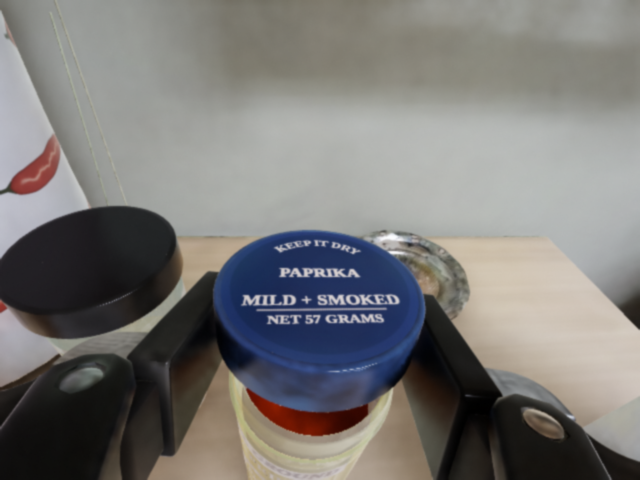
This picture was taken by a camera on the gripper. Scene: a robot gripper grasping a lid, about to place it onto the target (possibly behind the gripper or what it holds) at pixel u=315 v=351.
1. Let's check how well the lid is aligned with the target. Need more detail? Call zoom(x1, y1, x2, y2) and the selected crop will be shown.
zoom(110, 110, 480, 480)
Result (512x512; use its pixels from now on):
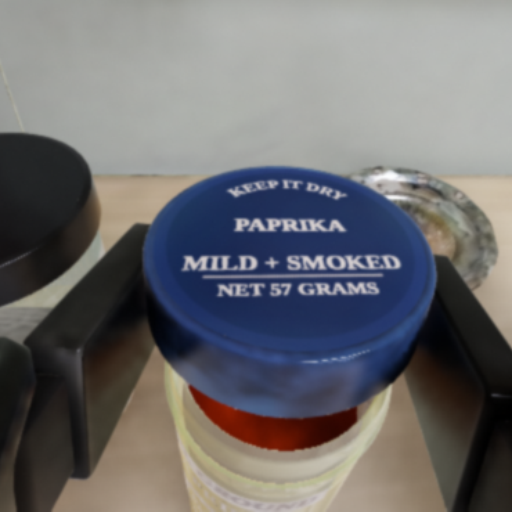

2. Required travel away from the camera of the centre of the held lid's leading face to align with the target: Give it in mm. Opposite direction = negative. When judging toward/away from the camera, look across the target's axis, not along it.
-3.2

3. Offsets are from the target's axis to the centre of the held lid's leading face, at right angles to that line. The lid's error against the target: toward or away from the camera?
Away

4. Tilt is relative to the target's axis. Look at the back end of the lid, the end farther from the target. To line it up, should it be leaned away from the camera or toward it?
Toward it

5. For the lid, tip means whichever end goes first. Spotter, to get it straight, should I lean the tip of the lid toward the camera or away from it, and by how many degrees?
Away from the camera, 9°

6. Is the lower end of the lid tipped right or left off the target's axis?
right

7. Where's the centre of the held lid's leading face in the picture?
[286, 287]

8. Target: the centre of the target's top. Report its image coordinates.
[284, 334]

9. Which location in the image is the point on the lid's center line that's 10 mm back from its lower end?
[290, 247]

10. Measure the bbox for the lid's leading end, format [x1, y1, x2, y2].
[147, 209, 420, 419]

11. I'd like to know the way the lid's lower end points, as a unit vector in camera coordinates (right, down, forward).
[-0.08, 0.85, 0.53]

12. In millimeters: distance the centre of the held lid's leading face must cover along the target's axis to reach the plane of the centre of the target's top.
11.6 mm

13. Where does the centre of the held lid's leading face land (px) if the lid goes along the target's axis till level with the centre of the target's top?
[280, 319]

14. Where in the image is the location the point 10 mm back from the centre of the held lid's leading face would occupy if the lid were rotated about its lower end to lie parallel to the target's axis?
[291, 254]
